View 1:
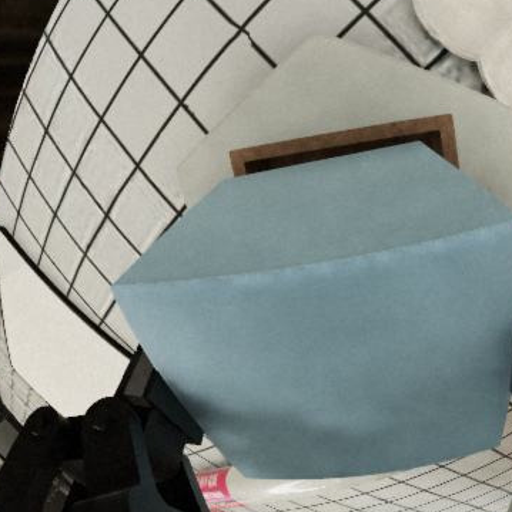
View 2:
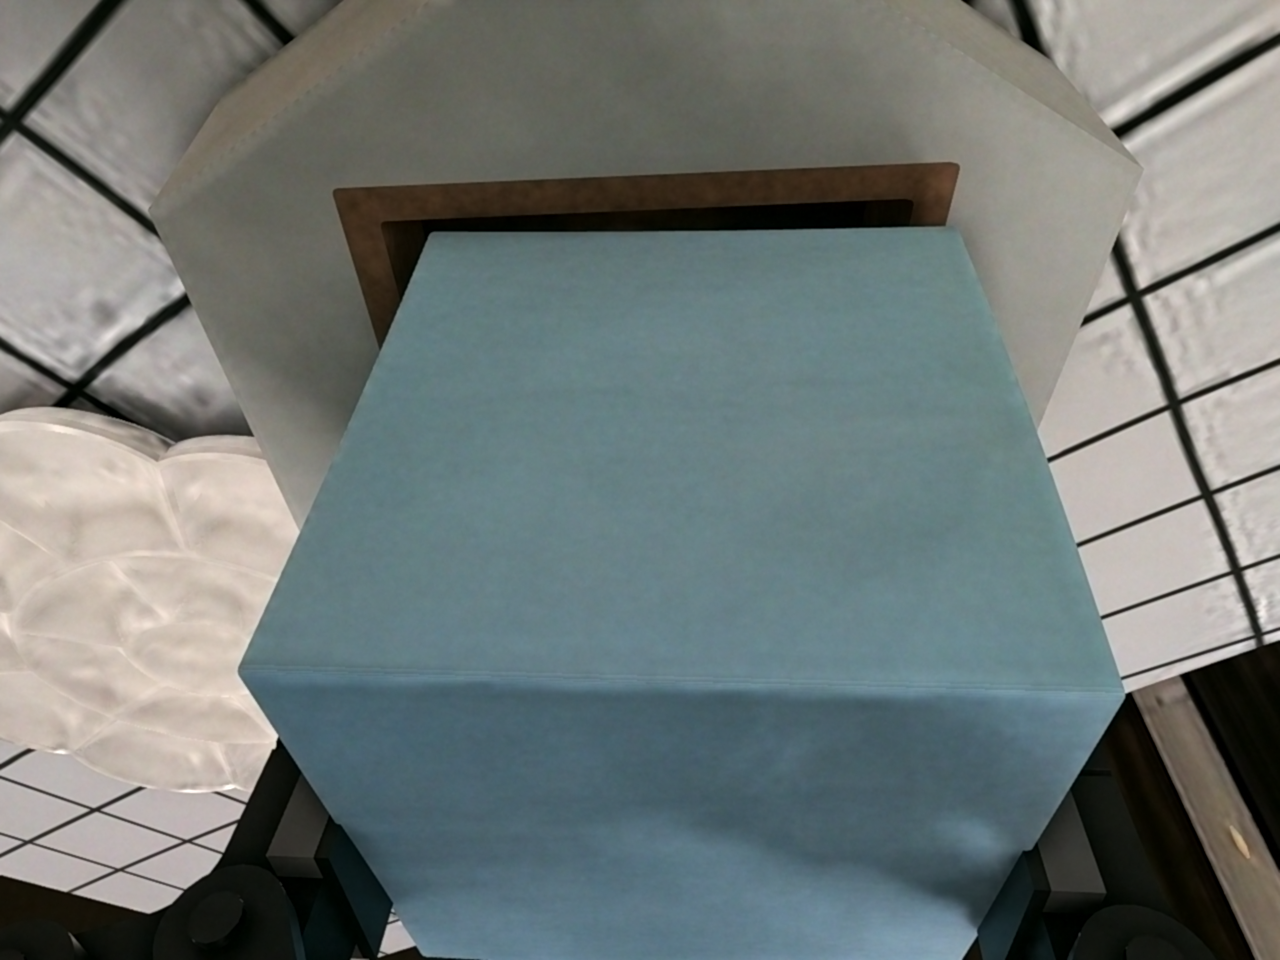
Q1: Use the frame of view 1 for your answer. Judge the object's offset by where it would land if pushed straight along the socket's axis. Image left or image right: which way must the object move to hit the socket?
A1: Image right

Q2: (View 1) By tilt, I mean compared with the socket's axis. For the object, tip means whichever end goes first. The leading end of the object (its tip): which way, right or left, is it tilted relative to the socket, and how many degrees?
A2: Left, 6°

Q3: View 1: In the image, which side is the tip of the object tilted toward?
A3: Left

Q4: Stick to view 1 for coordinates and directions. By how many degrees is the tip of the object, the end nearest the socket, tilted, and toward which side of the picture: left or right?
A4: 6° to the left

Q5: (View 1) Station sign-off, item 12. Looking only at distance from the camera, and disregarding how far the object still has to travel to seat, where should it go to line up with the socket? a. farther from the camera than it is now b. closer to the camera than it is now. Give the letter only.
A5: b
